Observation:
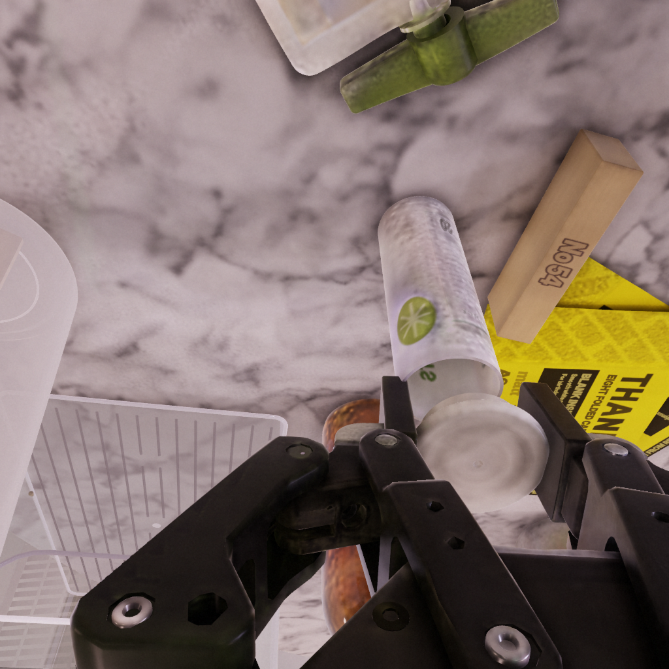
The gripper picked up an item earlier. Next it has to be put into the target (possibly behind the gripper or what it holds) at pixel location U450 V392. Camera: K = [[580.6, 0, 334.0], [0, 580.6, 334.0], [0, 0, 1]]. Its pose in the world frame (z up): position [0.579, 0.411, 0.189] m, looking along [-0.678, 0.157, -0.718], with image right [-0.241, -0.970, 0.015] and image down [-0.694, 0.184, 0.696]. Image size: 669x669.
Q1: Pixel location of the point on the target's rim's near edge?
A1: [442, 359]

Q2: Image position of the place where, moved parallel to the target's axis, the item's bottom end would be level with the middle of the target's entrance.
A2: [459, 389]

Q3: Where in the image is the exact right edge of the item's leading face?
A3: [523, 425]

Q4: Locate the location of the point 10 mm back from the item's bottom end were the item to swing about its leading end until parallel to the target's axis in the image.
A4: [477, 468]

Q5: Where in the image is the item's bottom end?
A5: [470, 435]

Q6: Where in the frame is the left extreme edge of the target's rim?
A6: [401, 401]

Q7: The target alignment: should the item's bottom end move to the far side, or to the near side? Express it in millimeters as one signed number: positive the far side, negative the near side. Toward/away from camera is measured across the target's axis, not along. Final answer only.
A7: +0.5

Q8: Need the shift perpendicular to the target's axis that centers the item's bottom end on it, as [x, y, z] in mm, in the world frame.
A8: [-0.6, 2.9, 0.0]

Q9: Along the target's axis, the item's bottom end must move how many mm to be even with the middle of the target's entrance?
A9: 15.9 mm

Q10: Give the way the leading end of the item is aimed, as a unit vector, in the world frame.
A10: [-0.25, 0.01, -0.97]

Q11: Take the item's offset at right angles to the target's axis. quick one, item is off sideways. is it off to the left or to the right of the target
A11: to the right

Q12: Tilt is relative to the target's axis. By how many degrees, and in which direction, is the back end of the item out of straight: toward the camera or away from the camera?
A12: 15°, toward the camera

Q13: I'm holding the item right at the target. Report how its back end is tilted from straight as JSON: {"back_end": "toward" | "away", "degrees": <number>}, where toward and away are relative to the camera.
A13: {"back_end": "toward", "degrees": 15}
